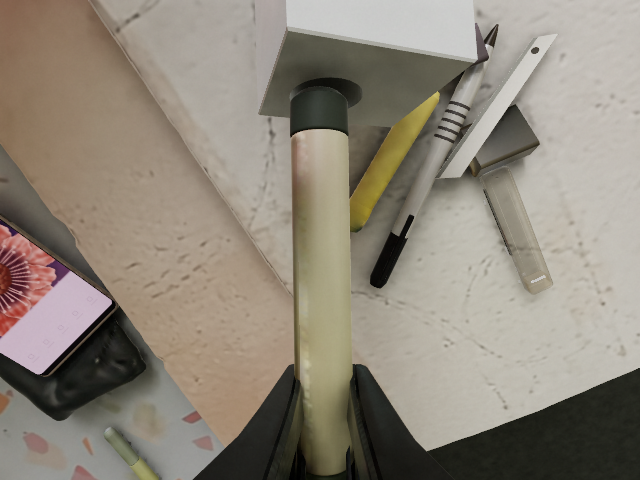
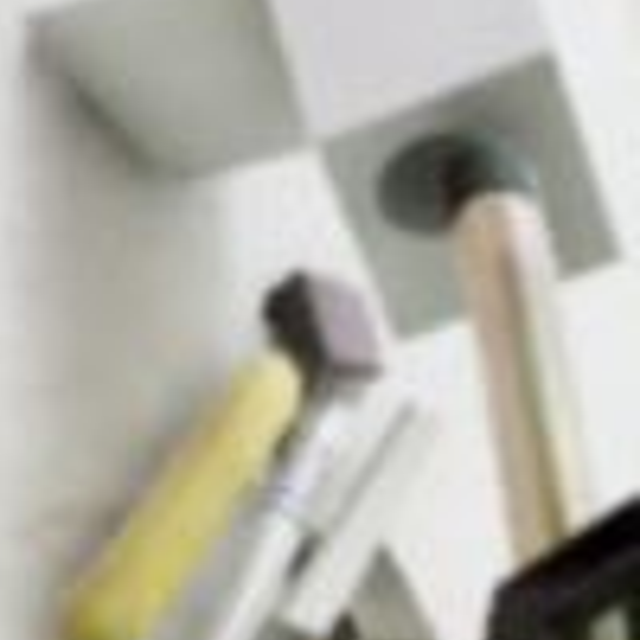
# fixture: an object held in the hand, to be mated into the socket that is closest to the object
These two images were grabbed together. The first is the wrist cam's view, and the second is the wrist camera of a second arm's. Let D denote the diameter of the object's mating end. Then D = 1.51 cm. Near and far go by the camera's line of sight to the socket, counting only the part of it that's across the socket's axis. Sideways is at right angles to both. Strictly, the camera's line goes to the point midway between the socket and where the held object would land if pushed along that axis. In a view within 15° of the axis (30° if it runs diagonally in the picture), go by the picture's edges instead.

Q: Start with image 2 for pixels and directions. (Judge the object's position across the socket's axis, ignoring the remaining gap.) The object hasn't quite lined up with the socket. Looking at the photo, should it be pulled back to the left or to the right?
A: It should be pulled back to the left.
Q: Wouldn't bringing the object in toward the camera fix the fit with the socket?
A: No
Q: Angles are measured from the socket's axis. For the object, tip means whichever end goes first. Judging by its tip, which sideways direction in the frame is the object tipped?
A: Right
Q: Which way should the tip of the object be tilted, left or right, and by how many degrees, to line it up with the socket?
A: Left, 4 degrees
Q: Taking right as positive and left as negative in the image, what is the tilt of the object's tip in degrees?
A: 4°
